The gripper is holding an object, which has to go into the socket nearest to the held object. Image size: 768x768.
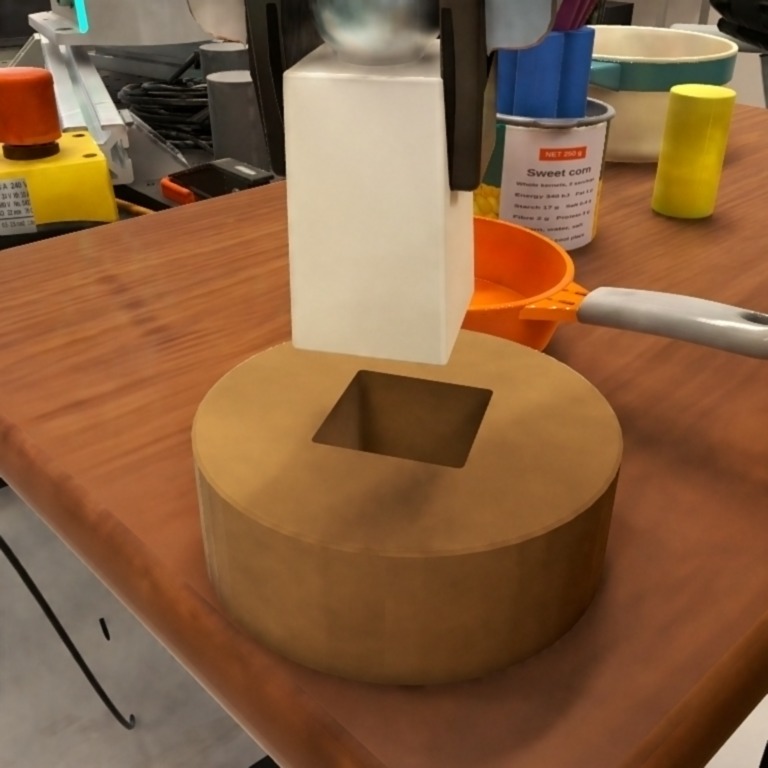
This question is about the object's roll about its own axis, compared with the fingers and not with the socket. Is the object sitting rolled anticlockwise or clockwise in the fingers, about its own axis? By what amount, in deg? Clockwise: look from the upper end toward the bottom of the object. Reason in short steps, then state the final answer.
Across its bottom, its midline runs from [316, 311] to [461, 327]
Square in the fingers, that would run from [316, 311] to [461, 327]
So it's rolled about 0°
So: 0 deg

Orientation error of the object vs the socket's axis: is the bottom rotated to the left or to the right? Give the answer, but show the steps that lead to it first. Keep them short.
Bottom at [387, 319]
50 mm back along its center line: [381, 93]
If it were straight, that would be at [390, 88]
The difference has a component of 8.4 px to the left
At about 5.15 px/mm, that's 8.4 / 5.15 = 1.6 mm
Its upper end leans asin(1.6 / 50) = 2° that way, so its bottom points to the right
So: right

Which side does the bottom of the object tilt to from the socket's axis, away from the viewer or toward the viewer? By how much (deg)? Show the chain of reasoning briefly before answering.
If it were straight, the object would be seen about 64° from end-on
It's seen about 60° from end-on
Its upper end leans 64 - 60 = 4° toward the viewer, so its bottom points away from the viewer
So: 4 deg away

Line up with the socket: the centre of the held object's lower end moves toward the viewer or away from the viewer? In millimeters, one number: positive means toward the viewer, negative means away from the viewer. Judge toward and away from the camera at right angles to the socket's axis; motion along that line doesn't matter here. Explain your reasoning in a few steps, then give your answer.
Bottom at [387, 319], socket at [406, 414]
Gap along the axis ≈ 24.6 mm
Pushed straight in, it lands at [386, 412]
Its miss has a component of 1.3 px away from the viewer
Scale that way ≈ 2.21 px/mm
Offset = 1.3 / 2.21 = 0.6 mm
So: 0.6

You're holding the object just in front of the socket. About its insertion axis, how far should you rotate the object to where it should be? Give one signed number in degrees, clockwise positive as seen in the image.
+2°

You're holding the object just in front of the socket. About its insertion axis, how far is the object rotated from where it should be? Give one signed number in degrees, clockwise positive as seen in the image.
-2°
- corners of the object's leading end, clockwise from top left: [338, 277], [475, 291], [446, 368], [291, 350]
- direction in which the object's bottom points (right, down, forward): [0.02, 0.83, 0.56]
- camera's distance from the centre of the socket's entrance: 21.1 cm
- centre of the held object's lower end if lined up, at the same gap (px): [408, 321]
